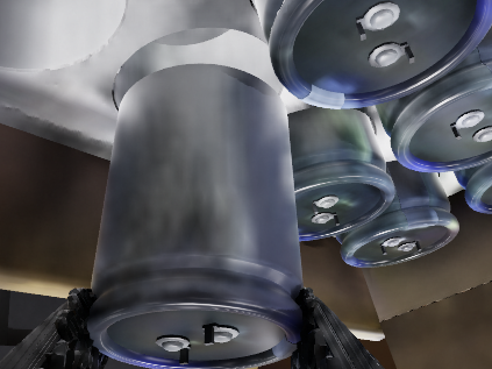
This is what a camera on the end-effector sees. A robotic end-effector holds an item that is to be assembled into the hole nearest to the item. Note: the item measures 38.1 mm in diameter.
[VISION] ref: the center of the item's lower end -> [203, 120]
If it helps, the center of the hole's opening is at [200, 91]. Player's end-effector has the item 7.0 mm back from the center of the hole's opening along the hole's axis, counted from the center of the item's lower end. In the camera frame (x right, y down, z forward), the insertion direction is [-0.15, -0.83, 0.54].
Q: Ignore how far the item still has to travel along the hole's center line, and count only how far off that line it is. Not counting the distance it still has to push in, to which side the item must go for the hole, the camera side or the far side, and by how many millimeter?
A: To the camera side, 1.9 mm.
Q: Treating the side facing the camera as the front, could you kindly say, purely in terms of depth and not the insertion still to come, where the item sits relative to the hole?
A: Behind it
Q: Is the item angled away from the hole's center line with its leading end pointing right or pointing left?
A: right
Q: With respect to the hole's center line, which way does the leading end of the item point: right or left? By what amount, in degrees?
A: 8.3° right
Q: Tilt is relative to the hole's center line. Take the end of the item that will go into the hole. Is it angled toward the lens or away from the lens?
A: Away from the lens
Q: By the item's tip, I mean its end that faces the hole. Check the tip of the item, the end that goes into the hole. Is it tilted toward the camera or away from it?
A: Away from it
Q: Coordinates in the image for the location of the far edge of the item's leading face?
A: [210, 168]
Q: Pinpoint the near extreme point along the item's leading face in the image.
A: [194, 59]
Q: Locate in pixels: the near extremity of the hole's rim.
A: [190, 30]
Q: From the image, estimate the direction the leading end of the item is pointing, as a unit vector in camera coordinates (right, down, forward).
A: [0.00, -0.80, 0.60]
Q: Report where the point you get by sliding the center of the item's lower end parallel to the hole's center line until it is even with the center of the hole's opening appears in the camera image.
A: [199, 96]
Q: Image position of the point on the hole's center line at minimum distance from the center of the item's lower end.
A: [204, 115]
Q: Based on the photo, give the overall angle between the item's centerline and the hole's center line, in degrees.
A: 9.5
